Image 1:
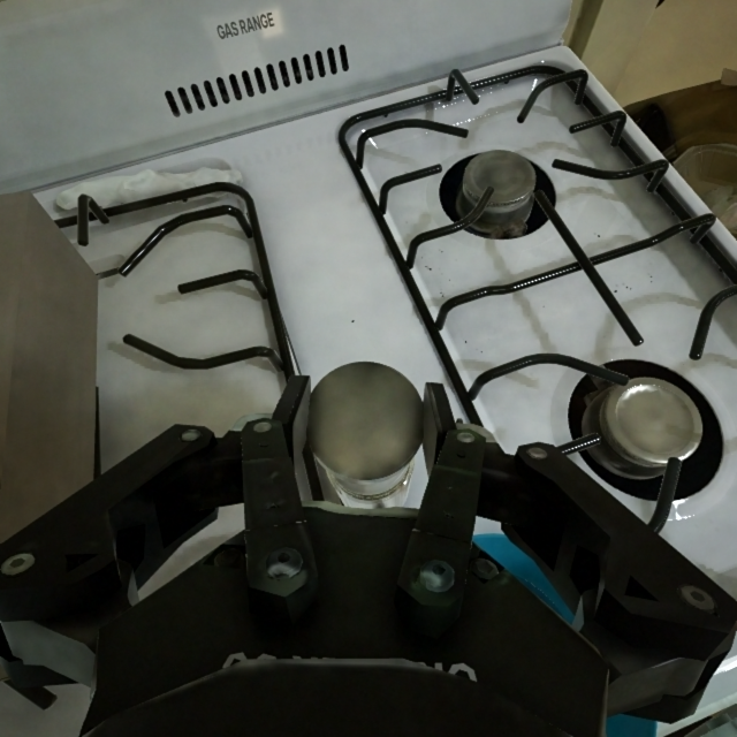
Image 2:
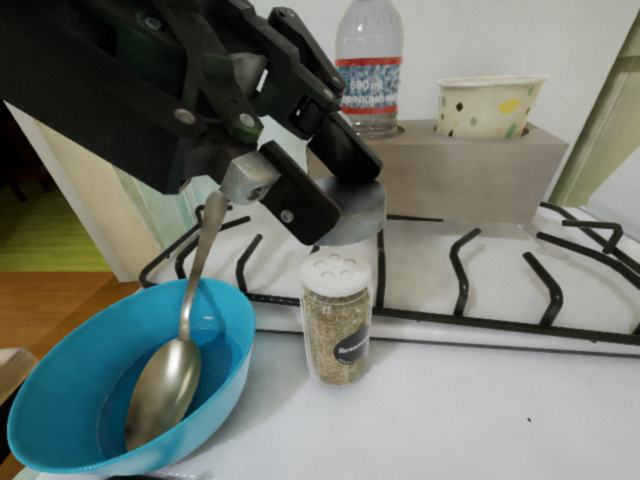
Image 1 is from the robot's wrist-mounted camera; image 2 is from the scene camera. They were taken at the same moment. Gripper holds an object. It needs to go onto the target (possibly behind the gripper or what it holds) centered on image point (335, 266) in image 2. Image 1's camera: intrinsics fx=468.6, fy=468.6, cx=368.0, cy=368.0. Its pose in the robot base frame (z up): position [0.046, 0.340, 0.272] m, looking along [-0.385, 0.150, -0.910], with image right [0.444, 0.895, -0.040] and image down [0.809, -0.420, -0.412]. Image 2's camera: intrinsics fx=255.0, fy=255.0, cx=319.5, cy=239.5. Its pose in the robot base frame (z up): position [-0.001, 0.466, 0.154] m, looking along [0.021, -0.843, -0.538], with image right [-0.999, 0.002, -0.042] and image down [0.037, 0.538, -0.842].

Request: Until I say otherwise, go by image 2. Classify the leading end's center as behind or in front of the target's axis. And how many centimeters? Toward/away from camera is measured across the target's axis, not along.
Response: in front, 0.03 cm

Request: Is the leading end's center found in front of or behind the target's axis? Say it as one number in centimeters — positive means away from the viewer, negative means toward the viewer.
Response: -0.03

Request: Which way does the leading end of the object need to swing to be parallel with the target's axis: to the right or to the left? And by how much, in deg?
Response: left, 5.0°

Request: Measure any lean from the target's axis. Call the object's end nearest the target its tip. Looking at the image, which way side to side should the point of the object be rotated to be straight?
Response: Left

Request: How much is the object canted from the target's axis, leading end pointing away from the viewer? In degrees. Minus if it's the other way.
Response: +2.7

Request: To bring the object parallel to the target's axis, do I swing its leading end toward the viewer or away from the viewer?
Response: toward

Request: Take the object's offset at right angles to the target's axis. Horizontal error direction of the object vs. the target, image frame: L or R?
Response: R

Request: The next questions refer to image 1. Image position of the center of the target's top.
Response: (368,449)

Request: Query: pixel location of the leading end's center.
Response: (364,426)

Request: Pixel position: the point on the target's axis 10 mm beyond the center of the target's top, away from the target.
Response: (367,443)

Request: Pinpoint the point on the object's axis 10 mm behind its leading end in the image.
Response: (365,420)

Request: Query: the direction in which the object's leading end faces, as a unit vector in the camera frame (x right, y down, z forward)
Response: [-0.04, 0.35, 0.93]

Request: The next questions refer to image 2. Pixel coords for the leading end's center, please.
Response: (338,219)

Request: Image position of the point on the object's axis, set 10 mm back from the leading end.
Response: (336,200)

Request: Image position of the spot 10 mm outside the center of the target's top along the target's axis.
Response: (335,251)

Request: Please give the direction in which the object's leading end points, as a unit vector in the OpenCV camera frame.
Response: [0.13, 0.81, 0.57]

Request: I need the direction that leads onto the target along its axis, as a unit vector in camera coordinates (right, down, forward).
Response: [0.04, 0.84, 0.54]

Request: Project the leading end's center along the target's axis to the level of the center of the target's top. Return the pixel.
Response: (338,266)

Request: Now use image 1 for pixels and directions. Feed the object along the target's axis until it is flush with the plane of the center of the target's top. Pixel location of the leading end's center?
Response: (367,445)

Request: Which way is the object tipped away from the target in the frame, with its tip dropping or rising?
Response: rising

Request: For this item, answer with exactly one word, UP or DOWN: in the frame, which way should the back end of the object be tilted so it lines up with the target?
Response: UP

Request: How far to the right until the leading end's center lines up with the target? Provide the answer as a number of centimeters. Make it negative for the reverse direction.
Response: +0.03

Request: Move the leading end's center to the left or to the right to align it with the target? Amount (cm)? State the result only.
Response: right, 0.03 cm
